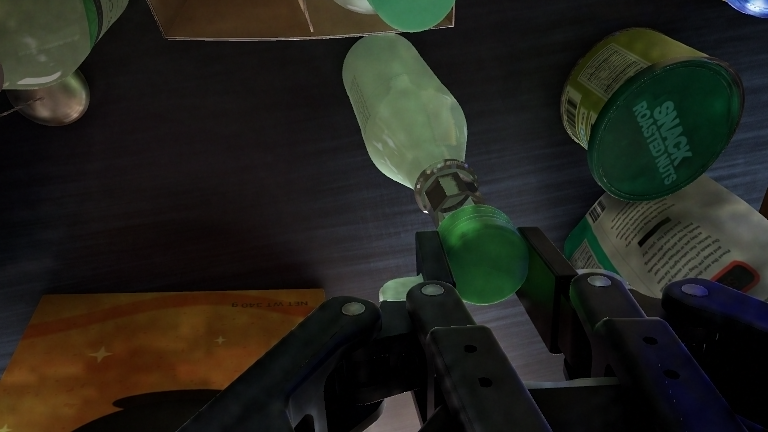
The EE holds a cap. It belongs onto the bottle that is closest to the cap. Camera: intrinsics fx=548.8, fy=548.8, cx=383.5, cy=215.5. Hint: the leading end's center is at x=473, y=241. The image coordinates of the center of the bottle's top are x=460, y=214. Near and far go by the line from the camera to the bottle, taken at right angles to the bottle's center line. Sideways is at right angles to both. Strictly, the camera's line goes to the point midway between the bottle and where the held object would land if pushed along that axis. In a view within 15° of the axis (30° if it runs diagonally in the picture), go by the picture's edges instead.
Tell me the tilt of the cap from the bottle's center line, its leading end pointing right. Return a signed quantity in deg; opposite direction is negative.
0

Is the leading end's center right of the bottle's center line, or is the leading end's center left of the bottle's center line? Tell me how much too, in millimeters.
0.4 mm left

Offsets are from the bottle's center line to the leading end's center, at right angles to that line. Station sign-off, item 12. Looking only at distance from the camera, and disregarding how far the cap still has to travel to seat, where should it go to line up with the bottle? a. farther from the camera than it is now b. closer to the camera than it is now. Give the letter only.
a

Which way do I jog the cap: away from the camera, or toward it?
away

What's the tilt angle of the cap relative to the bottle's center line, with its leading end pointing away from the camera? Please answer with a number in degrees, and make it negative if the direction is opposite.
+15
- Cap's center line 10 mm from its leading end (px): x=480, y=255
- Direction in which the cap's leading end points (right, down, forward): [-0.06, -0.35, 0.93]
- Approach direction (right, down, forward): [-0.19, -0.55, 0.82]
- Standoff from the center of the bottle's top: 30.8 mm
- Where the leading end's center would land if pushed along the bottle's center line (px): x=445, y=191
